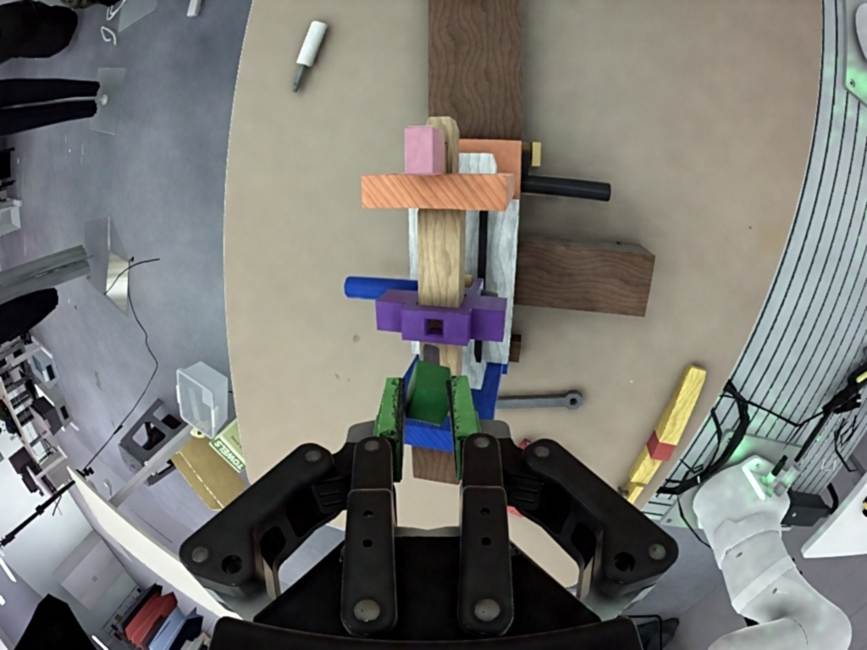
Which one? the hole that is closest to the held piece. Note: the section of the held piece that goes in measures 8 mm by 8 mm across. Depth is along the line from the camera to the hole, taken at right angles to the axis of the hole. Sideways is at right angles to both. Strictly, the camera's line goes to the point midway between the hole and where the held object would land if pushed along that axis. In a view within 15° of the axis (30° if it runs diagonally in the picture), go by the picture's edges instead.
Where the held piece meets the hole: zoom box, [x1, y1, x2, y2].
[360, 300, 460, 400]
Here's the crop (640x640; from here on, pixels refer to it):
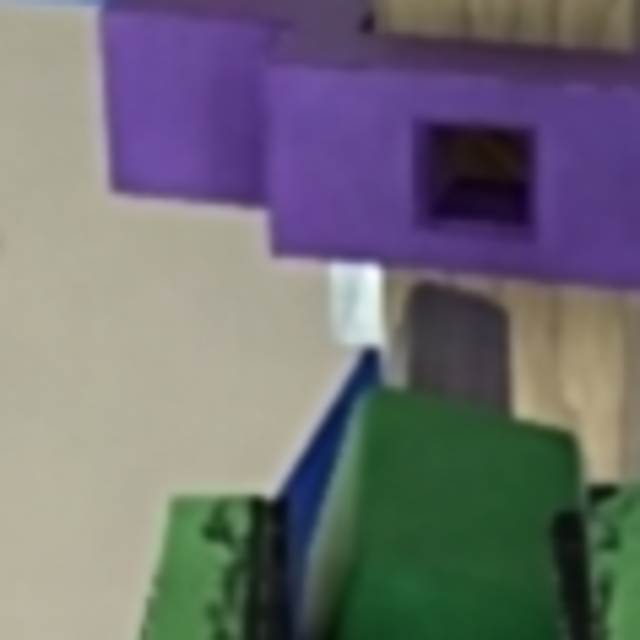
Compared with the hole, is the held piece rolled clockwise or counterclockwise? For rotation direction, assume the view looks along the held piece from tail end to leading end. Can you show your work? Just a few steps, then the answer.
Across its leading end, its midline runs from (410, 303) to (481, 321)
Matched to the hole, that would run from (408, 312) to (483, 312)
So it's rolled about 17° clockwise
Final answer: Clockwise
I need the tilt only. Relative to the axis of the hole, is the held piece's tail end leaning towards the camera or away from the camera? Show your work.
Leading end at (445, 312)
30 mm back along its center line: (445, 508)
If it were straight, that would be at (340, 503)
The difference has a component of 39.7 px towards the camera
At about 11.83 px/mm, that's 39.7 / 11.83 = 3.4 mm
Its tail end leans asin(3.4 / 30) = 7° that way, so its leading end points away from the camera
Final answer: Towards
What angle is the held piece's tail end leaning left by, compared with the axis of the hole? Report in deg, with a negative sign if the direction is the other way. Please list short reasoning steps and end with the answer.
Leading end at (445, 312)
30 mm back along its center line: (445, 508)
If it were straight, that would be at (340, 503)
The difference has a component of 92.9 px right
At about 14.53 px/mm, that's 92.9 / 14.53 = 6.4 mm
Its tail end leans asin(6.4 / 30) = 12° that way, so its leading end points left
Final answer: -12
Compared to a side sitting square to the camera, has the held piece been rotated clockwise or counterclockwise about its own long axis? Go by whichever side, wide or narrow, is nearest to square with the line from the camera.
Clockwise
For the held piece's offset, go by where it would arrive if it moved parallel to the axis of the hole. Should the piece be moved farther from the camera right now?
No
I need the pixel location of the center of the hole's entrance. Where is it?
(474, 179)
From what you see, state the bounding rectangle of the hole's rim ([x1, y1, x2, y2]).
[418, 121, 531, 235]
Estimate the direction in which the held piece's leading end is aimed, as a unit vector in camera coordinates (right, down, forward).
[-0.01, -0.40, 0.92]
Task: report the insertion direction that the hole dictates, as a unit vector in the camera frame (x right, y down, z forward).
[0.23, -0.39, 0.89]
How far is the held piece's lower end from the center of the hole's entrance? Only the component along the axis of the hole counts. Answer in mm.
9.4 mm
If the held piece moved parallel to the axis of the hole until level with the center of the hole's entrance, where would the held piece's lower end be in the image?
(473, 262)
